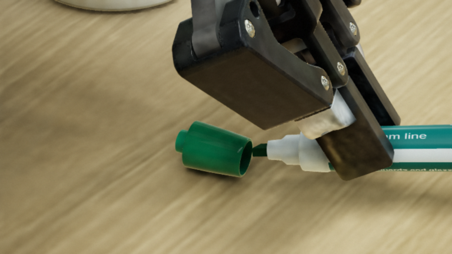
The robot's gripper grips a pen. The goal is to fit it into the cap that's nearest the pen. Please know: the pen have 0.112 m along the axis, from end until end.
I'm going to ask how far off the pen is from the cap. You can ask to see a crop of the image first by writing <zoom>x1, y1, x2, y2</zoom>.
<zoom>210, 80, 360, 230</zoom>
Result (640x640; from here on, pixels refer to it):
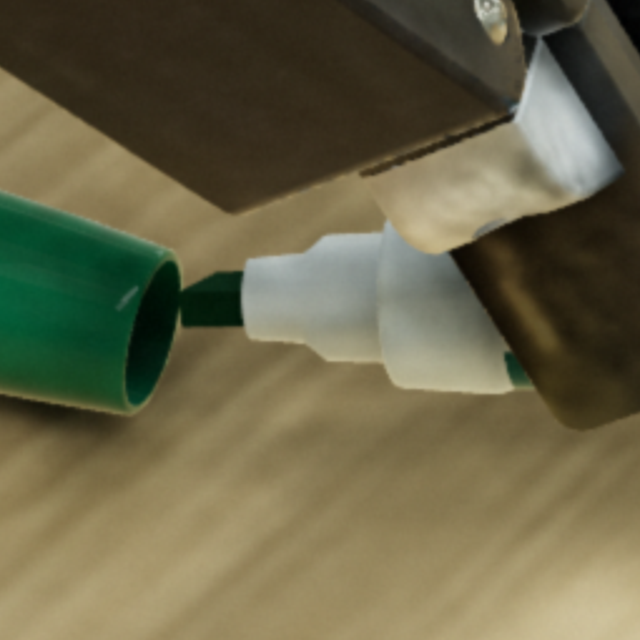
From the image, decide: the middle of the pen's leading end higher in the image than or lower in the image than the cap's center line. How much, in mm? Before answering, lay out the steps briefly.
Leading end at (183, 303), cap at (152, 333)
Gap along the axis ≈ 4.3 mm
Pushed straight in, it lands at (138, 292)
Its miss has a component of 36.0 px up in the image
Scale that way ≈ 11.09 px/mm
Offset = 36.0 / 11.09 = 3.2 mm
Final answer: Higher, 3.2 mm
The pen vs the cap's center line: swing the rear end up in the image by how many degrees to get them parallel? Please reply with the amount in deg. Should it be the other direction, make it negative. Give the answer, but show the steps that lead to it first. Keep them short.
Leading end at (183, 303)
20 mm back along its center line: (402, 301)
If it were straight, that would be at (393, 358)
The difference has a component of 57.3 px up in the image
At about 11.3 px/mm, that's 57.3 / 11.3 = 5.1 mm
Its rear end leans asin(5.1 / 20) = 15° that way, so its leading end points down in the image
Final answer: -15
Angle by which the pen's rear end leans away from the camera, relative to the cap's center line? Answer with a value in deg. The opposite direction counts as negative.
2
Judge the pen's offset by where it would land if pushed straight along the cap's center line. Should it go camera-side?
No.
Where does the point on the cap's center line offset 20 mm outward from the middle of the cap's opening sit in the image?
(359, 387)
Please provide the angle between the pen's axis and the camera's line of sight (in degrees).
76°
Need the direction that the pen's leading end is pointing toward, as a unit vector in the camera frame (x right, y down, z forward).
[-0.97, 0.01, 0.25]
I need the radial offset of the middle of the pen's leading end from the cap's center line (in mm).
8.6 mm
